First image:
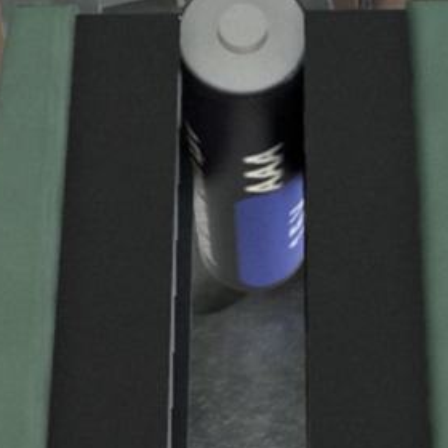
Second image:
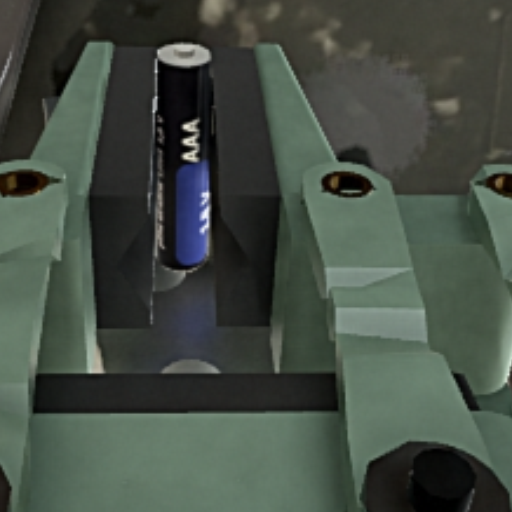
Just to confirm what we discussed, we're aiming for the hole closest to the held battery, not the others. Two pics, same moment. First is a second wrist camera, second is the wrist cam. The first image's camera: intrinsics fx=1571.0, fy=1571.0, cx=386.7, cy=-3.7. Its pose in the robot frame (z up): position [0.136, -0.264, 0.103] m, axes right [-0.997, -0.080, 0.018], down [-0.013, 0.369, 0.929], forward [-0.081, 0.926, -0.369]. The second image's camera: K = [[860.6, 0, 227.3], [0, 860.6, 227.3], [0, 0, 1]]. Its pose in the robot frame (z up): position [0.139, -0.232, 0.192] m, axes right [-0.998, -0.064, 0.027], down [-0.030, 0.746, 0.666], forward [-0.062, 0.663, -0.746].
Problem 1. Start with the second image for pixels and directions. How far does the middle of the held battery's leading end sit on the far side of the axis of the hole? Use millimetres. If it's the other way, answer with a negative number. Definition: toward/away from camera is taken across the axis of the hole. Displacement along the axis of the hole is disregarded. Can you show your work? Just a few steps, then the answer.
The second image: leading end at (181, 259), hole at (155, 269)
The first image: leading end at (253, 244), hole at (199, 252)
Let g be the gap along the axis, d the offset away from the second image's camera, and s the offset to the right in the second image
s ≈ 5.3 mm
In the second image it looks 2.1 mm out along the axis: 0.71 g + 0.7 d - 0.01 s = 2.1
In the first image it looks -0.1 mm out along the axis: 0.22 g + 0.96 d - 0.15 s = -0.1
Solving: g = 3.0 mm, d = 0.0 mm
Answer: 0.0
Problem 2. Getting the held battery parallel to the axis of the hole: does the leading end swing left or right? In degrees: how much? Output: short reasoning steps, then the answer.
Leading end at (181, 259)
30 mm back along its center line: (183, 123)
If it were straight, that would be at (186, 135)
The difference has a component of 3.2 px left
At about 5.64 px/mm, that's 3.2 / 5.64 = 0.6 mm
Its tail end leans asin(0.6 / 30) = 1° that way, so its leading end points right
Answer: Left, 1 degree
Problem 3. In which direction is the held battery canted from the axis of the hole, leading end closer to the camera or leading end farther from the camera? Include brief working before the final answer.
Leading end at (181, 259)
30 mm back along its center line: (183, 123)
If it were straight, that would be at (186, 135)
The difference has a component of 13.5 px farther from the camera
At about 3.27 px/mm, that's 13.5 / 3.27 = 4.1 mm
Its tail end leans asin(4.1 / 30) = 8° that way, so its leading end points closer to the camera
Answer: Closer
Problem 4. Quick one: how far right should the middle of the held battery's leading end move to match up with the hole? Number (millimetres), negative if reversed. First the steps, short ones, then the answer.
Leading end at (181, 259), hole at (155, 269)
Gap along the axis ≈ 3.0 mm
Pushed straight in, it lands at (181, 270)
Its miss has a component of 26.3 px right
Scale that way ≈ 4.99 px/mm
Offset = 26.3 / 4.99 = 5.3 mm
Answer: -5.3
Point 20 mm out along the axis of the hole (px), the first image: (192, 201)
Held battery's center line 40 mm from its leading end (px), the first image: (244, 53)
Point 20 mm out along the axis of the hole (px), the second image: (155, 192)
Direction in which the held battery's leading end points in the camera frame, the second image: [-0.04, 0.83, 0.56]
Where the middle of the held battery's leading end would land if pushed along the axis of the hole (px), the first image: (253, 251)
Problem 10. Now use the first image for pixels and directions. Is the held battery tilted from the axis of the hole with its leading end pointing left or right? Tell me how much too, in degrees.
Right, 1 degree
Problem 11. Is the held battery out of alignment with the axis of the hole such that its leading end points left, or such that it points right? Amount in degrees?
Right, 1 degree
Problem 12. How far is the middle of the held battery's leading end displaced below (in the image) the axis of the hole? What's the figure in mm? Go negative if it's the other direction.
-0.2
